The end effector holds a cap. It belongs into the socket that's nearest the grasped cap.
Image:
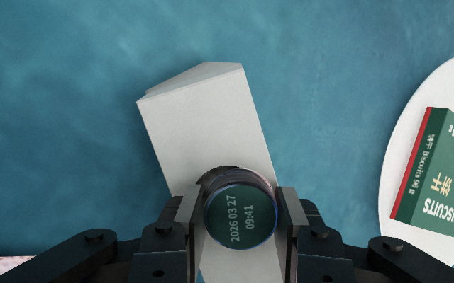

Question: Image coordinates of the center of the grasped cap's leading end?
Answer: (239, 200)

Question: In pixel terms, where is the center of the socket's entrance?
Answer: (228, 200)

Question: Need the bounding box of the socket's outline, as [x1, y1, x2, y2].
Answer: [191, 165, 264, 232]

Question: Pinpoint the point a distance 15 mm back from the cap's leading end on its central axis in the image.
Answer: (241, 217)

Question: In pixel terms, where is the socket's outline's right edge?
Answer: (264, 198)

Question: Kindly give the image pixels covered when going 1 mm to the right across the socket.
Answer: 2.4

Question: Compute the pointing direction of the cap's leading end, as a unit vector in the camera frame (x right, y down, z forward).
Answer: [0.00, -0.27, 0.96]

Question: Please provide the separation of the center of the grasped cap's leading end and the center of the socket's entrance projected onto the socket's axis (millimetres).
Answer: 1.2 mm

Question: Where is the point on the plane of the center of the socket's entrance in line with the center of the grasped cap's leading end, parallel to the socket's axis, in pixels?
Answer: (239, 199)

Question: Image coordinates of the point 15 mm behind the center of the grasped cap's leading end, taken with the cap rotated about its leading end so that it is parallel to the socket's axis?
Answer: (241, 217)

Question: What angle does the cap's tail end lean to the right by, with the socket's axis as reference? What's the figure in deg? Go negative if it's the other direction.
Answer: 0

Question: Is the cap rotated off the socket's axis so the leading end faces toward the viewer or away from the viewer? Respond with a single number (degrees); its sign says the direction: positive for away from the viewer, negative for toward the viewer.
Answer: 0

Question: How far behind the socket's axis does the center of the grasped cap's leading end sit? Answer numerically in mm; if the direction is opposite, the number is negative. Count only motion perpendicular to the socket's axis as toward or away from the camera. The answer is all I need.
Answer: 0.0
